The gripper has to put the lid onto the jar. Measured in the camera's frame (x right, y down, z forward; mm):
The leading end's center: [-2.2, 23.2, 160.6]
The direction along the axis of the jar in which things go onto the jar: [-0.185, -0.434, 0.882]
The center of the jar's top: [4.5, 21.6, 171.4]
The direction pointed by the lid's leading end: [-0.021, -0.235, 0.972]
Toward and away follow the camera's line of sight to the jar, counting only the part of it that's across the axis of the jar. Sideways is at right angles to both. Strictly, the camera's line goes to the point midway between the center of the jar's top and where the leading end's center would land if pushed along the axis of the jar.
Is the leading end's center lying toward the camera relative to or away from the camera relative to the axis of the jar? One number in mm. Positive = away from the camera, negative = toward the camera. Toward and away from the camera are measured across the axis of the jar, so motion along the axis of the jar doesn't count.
-6

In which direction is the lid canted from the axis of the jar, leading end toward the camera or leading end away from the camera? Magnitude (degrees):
Away, 14.7°

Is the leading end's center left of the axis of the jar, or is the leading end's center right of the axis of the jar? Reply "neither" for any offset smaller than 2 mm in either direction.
Left

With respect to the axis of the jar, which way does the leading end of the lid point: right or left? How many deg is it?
Right, 5.3°
